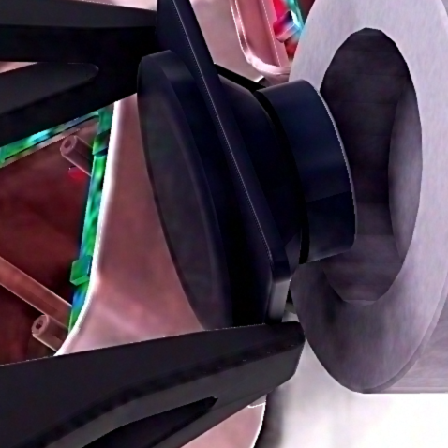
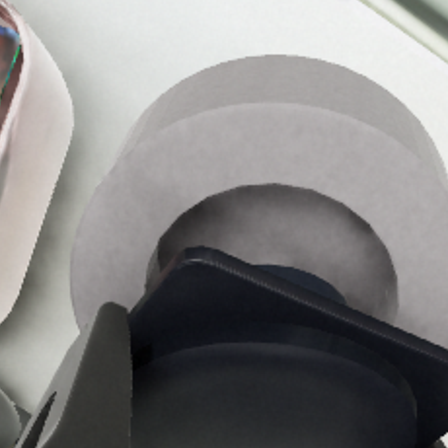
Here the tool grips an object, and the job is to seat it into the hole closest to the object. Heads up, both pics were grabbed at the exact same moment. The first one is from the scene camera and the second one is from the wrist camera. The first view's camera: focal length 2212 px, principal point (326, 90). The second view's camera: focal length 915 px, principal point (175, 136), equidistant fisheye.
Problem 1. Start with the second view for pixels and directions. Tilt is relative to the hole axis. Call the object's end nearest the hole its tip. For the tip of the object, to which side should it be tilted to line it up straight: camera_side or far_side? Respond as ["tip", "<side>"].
["tip", "far_side"]

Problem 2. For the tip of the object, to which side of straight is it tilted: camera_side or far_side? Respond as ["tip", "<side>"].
["tip", "camera_side"]

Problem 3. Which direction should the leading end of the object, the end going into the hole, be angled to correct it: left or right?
right

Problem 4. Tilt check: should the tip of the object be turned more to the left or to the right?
right

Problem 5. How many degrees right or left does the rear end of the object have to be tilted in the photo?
2° left.
